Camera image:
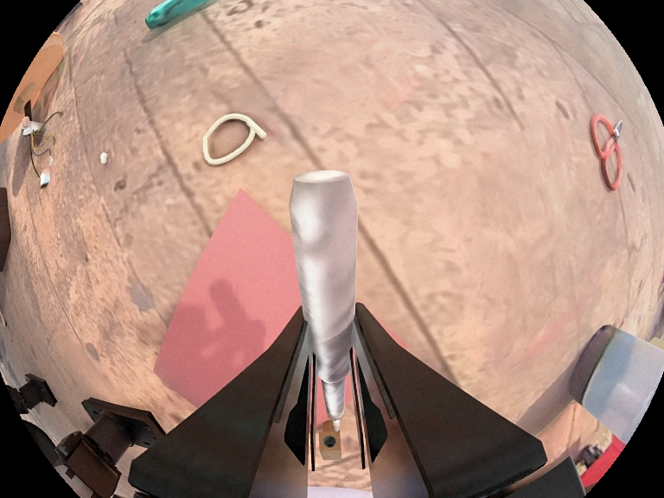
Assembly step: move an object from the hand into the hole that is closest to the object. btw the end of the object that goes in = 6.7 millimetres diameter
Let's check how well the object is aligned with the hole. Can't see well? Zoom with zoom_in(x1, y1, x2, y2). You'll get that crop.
zoom_in(270, 380, 370, 480)
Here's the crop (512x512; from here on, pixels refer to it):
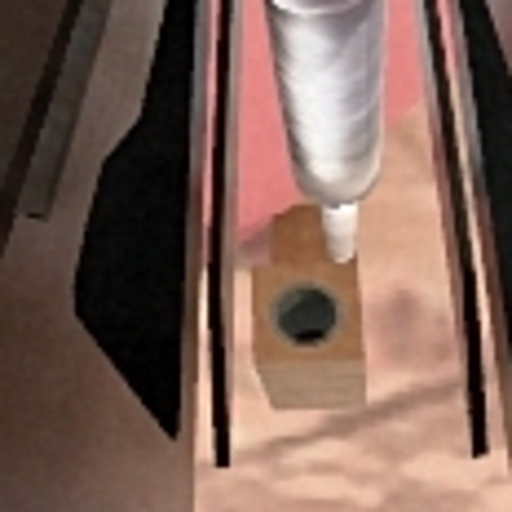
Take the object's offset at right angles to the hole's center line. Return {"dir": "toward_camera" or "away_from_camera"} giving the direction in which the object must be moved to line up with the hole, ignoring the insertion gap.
{"dir": "toward_camera"}
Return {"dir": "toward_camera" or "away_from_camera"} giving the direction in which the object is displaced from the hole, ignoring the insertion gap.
{"dir": "away_from_camera"}
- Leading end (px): [341, 249]
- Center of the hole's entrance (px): [306, 314]
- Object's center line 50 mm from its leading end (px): [332, 123]
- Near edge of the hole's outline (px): [309, 341]
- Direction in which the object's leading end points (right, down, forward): [0.03, 0.86, 0.50]
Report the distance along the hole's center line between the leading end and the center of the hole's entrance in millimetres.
Unclear from nearly end-on: about 2 to 23 mm. A side view would help.
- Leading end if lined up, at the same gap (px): [302, 297]
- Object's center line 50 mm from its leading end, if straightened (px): [332, 126]
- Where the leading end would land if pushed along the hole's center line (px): [342, 269]
